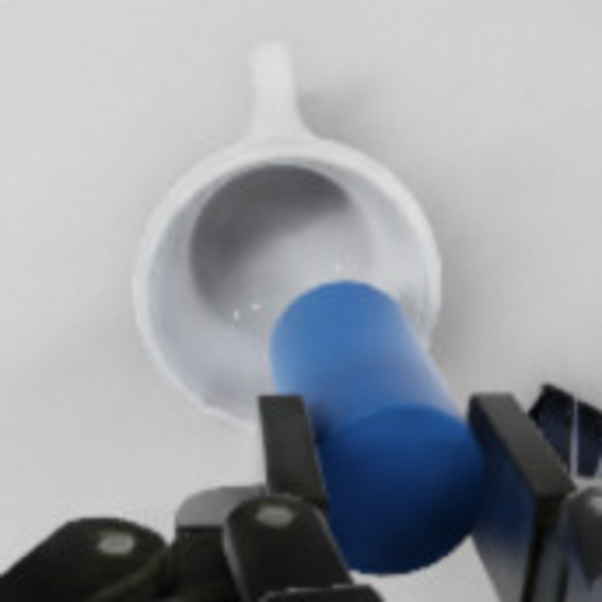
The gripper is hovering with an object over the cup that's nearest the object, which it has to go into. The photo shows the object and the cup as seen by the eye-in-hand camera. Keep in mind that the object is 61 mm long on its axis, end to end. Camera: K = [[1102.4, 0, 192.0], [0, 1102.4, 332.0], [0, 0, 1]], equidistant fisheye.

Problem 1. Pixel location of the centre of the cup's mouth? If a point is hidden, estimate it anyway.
(291, 299)
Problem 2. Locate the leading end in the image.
(341, 350)
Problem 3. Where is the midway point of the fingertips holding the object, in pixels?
(381, 450)
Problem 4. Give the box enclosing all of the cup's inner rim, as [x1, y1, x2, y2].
[151, 161, 428, 427]
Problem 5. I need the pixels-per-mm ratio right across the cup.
5.0
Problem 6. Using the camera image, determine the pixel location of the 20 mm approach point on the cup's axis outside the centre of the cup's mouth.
(299, 330)
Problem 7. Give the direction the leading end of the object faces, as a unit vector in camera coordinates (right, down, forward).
[-0.01, -0.34, 0.94]
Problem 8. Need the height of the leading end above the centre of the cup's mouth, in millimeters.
5.3 mm
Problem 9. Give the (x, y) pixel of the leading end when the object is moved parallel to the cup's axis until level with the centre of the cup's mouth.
(338, 341)
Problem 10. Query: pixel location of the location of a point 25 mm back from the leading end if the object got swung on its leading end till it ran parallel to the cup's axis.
(358, 397)
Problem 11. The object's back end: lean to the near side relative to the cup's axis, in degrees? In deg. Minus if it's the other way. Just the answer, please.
-1
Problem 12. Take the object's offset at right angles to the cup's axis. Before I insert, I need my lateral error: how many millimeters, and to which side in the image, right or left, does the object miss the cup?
6.6 mm, right
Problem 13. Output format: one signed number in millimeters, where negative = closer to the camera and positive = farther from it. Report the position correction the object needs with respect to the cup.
-11.7
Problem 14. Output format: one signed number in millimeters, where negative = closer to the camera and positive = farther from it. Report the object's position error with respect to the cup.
11.7
